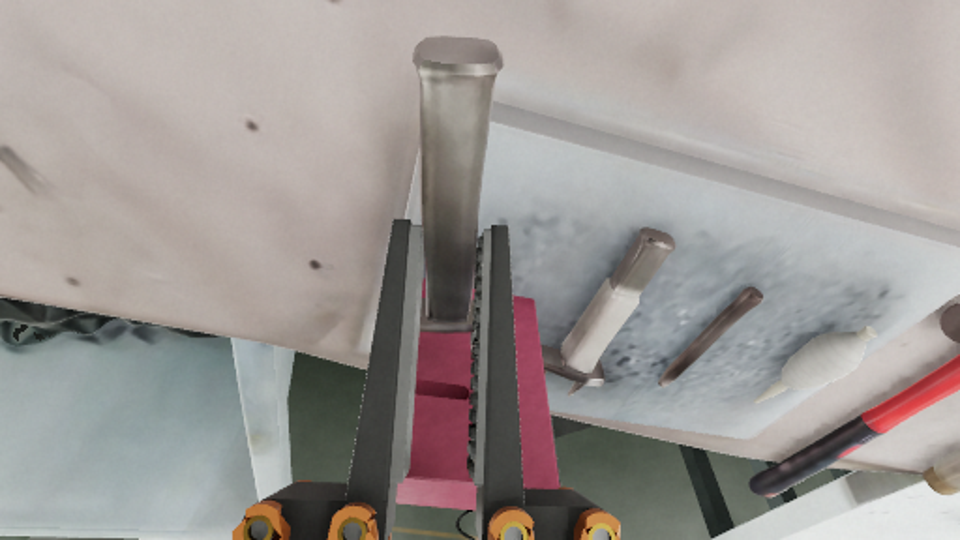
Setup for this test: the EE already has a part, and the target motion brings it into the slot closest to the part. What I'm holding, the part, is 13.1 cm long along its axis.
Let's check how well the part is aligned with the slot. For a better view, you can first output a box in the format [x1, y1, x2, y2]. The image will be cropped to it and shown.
[310, 140, 680, 510]
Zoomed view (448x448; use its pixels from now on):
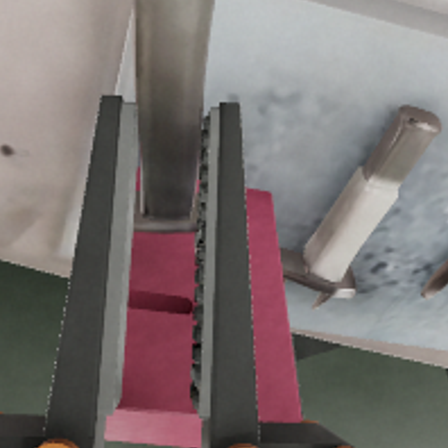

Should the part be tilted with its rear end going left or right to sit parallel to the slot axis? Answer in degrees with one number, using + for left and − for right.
-8

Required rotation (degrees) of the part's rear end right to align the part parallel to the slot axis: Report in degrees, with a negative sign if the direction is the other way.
8

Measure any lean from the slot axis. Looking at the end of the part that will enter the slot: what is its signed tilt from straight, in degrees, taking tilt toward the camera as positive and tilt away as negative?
-14°

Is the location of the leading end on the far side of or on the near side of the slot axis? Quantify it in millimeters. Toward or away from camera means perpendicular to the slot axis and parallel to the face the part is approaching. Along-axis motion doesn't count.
8.8 mm to the far side

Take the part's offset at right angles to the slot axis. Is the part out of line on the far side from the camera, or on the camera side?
On the far side from the camera, 8.8 mm.
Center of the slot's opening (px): (151, 301)
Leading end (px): (161, 255)
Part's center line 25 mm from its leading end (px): (162, 219)
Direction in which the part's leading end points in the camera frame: [-0.07, 0.58, 0.81]
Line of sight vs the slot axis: 33°
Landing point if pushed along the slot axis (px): (152, 279)
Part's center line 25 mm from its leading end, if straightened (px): (179, 209)
